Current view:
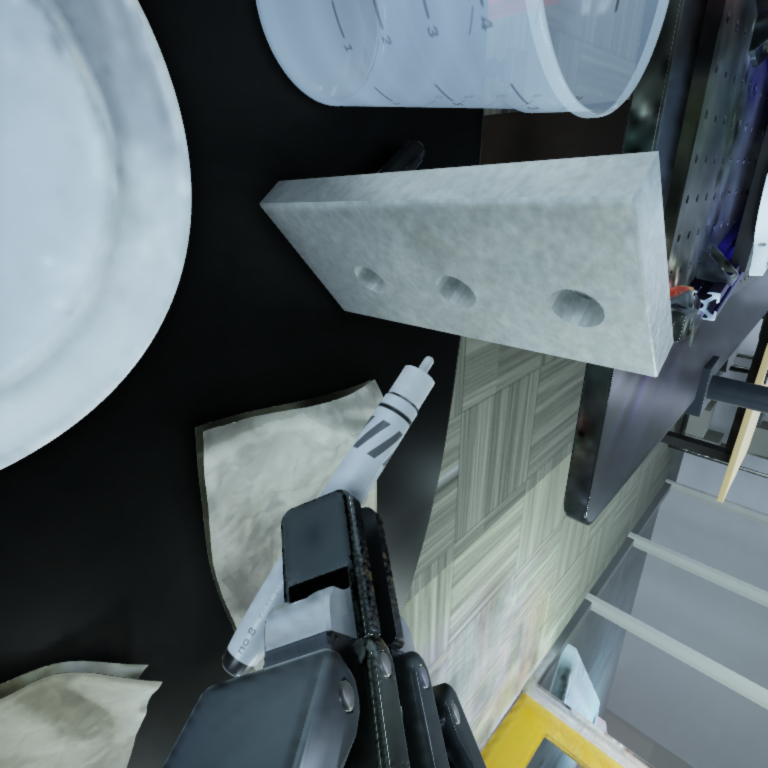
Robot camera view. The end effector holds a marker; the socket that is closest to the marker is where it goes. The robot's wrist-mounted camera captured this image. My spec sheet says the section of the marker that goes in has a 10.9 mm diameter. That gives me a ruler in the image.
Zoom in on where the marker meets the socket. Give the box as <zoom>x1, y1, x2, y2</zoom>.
<zoom>360, 170, 640, 450</zoom>
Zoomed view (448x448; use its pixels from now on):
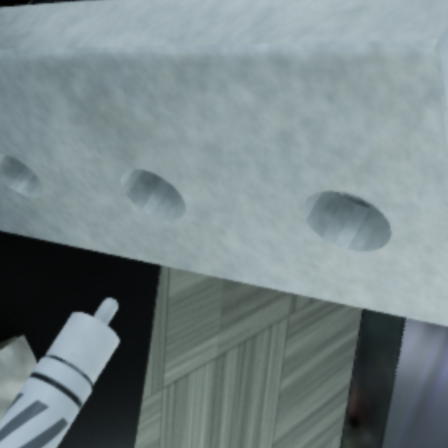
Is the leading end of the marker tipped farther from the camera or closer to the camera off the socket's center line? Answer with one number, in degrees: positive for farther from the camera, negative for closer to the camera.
0
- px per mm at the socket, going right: 4.7
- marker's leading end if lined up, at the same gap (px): (90, 289)
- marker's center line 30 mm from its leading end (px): (35, 423)
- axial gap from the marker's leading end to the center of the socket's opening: 26.0 mm
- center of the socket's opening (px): (152, 195)
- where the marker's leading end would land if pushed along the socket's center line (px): (176, 203)
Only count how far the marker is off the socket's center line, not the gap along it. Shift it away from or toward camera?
Away
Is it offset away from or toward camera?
Toward
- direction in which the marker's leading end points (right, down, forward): [0.53, -0.80, 0.27]
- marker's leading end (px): (113, 299)
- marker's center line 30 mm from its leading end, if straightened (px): (34, 422)
